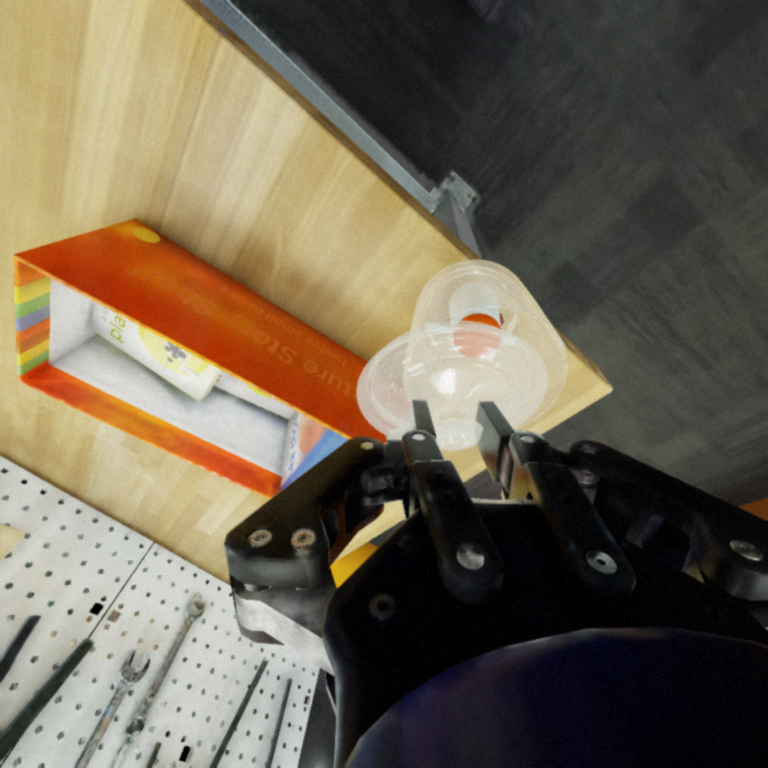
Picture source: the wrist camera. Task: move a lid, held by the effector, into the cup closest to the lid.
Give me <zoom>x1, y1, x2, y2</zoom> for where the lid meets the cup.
<zoom>280, 130, 690, 540</zoom>
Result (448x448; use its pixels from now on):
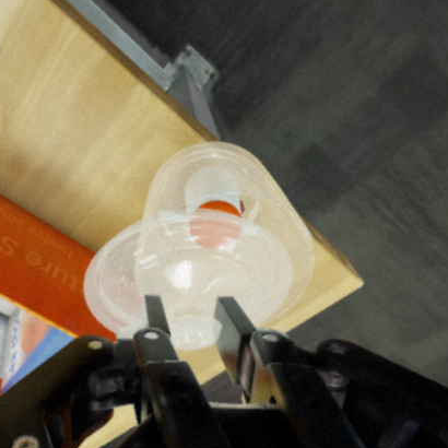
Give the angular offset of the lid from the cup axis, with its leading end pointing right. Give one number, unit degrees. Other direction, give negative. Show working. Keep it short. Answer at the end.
Leading end at [182, 276]
30 mm back along its center line: [189, 329]
If it were straight, that would be at [185, 318]
The difference has a component of 2.6 px right
At about 2.4 px/mm, that's 2.6 / 2.4 = 1.1 mm
Its back end leans asin(1.1 / 30) = 2° that way, so its leading end points left
Answer: -2
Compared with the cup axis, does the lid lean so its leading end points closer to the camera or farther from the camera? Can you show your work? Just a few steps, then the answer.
If it were straight, the lid would be seen about 36° from end-on
It's seen about 49° from end-on
Its back end leans 49 - 36 = 13° farther from the camera, so its leading end points closer to the camera
Answer: Closer
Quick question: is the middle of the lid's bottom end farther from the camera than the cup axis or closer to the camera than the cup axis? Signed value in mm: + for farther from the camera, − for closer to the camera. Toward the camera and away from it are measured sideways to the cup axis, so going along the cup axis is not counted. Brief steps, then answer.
Leading end at [182, 276], cup at [220, 272]
Gap along the axis ≈ 14.5 mm
Pushed straight in, it lands at [182, 260]
Its miss has a component of 17.6 px closer to the camera
Scale that way ≈ 1.6 px/mm
Offset = 17.6 / 1.6 = 11.0 mm
Answer: -11.0
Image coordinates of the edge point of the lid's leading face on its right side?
[274, 263]
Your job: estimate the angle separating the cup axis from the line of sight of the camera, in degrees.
36 deg
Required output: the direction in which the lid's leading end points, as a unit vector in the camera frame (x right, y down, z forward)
[0.03, -0.75, 0.66]
